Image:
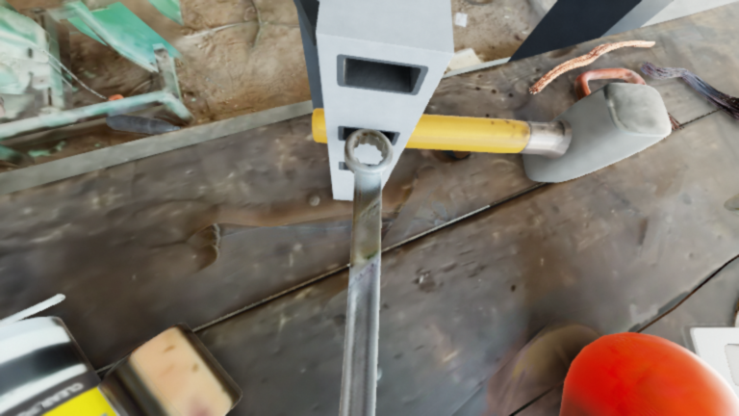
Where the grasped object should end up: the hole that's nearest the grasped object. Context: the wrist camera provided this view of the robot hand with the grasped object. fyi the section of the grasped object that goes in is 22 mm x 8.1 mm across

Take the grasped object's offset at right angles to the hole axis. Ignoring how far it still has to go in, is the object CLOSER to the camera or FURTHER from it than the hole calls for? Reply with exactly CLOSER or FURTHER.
CLOSER

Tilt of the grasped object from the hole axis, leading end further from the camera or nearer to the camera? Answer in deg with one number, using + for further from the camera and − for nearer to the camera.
1

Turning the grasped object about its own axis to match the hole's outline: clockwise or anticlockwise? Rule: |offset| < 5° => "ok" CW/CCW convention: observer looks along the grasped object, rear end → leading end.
ok

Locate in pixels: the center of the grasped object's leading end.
(368, 132)

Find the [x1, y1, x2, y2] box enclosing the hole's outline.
[342, 127, 395, 144]

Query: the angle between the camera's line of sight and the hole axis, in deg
58

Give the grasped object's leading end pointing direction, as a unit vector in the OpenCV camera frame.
[0.05, -0.96, 0.28]

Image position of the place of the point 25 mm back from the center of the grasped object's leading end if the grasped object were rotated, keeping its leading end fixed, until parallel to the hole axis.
(366, 182)

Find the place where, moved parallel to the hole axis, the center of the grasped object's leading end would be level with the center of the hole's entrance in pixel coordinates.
(368, 132)
